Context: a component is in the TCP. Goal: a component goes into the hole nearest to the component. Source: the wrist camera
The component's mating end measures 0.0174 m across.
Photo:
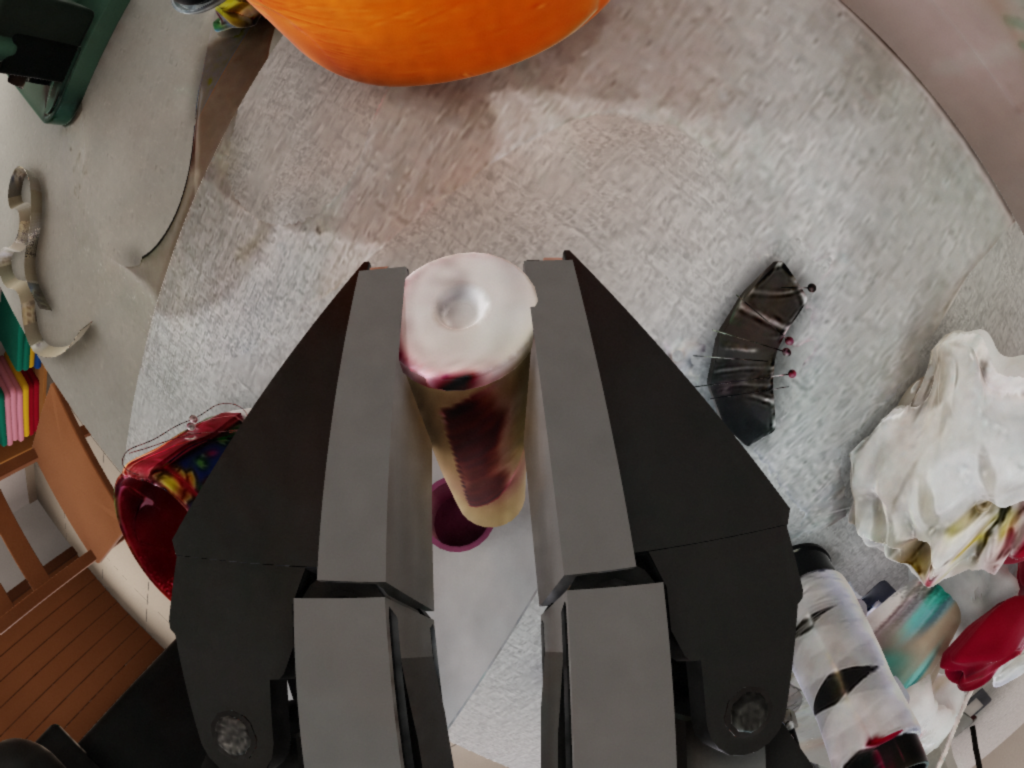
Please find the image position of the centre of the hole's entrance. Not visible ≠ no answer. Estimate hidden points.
(457, 513)

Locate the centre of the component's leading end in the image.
(490, 494)

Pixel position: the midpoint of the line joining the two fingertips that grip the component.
(470, 340)

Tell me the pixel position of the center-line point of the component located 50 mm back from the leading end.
(474, 398)

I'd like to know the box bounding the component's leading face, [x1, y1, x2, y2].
[456, 462, 525, 527]

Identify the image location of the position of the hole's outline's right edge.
(491, 513)

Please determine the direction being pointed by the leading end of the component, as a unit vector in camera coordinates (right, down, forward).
[0.01, 0.51, 0.86]

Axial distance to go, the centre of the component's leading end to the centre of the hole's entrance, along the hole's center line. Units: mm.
Can't tell exactly when looking along the axis: about 9 to 23 mm. A side view would settle it.

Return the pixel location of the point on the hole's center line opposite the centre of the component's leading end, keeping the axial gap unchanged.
(450, 501)

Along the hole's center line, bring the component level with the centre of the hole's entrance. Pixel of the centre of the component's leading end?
(492, 506)

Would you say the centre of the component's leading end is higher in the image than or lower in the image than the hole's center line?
Higher

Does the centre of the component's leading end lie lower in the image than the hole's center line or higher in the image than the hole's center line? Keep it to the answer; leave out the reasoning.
Higher

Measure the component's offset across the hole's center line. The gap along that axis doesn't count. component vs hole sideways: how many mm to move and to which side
10.1 mm, left

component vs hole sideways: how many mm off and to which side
10.1 mm, right

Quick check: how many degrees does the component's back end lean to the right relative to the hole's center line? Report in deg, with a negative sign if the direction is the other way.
-0.6

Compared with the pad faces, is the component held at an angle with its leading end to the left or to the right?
Right

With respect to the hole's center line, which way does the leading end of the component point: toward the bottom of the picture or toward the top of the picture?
Down

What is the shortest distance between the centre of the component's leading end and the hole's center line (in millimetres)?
10.3 mm
